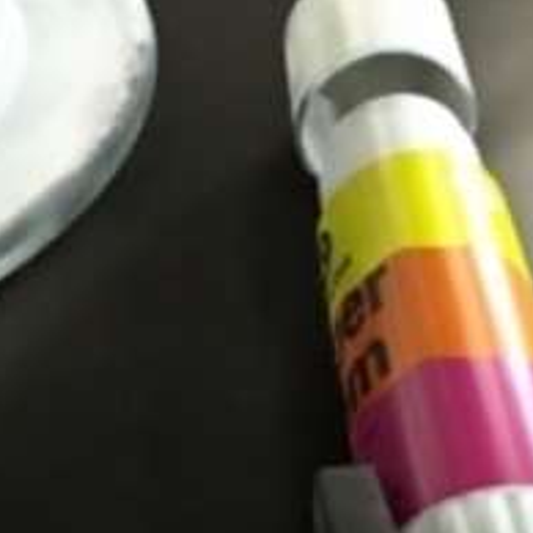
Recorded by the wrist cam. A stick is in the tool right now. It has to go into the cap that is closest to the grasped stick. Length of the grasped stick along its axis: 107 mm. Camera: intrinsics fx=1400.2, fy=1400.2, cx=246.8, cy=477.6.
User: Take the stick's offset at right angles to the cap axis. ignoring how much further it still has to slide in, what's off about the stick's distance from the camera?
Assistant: it's too far
